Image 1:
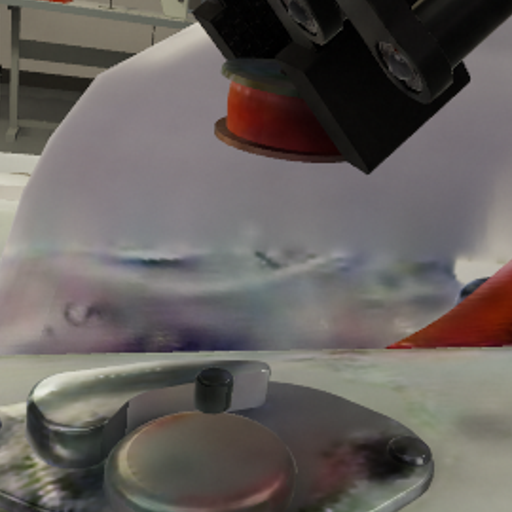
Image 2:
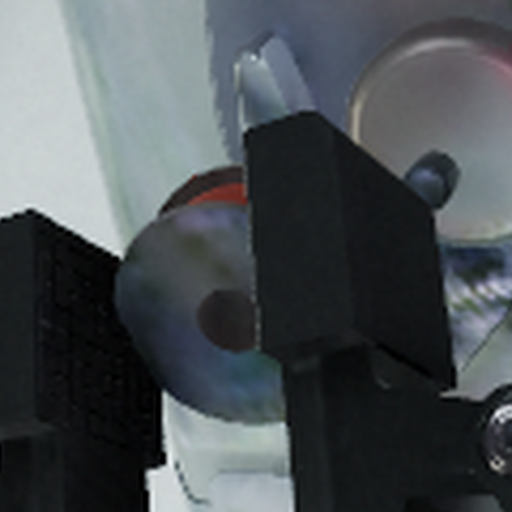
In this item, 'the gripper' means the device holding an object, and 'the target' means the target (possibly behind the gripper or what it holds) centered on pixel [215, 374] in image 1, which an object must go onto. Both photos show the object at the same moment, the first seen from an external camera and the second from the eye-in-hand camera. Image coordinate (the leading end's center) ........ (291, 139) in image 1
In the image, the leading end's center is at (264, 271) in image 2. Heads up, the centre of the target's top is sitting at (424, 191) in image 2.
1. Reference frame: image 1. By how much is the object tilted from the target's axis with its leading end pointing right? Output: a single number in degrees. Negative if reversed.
+1
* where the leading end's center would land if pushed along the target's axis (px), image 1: (263, 362)
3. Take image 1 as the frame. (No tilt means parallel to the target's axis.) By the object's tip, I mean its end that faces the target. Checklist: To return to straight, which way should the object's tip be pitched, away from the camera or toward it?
The tip should be pitched 4° toward the camera.
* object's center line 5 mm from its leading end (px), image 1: (295, 104)
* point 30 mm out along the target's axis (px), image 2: (337, 323)
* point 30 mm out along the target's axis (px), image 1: (236, 176)
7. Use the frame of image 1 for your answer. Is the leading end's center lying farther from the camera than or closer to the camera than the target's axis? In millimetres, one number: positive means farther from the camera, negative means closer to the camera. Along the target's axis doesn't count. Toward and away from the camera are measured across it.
+5.4
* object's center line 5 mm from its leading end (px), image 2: (248, 299)
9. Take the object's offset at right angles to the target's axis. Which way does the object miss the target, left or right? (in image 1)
right
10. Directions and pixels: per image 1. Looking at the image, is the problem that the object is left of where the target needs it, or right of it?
It's right of it.
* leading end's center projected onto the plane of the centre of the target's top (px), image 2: (379, 125)
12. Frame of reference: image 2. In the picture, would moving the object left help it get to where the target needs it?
No
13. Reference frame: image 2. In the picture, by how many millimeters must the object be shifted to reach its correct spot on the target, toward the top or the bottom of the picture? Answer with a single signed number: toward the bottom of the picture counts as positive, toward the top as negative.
+7.0 mm
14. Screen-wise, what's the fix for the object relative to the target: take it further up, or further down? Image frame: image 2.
Take it further down on the screen.
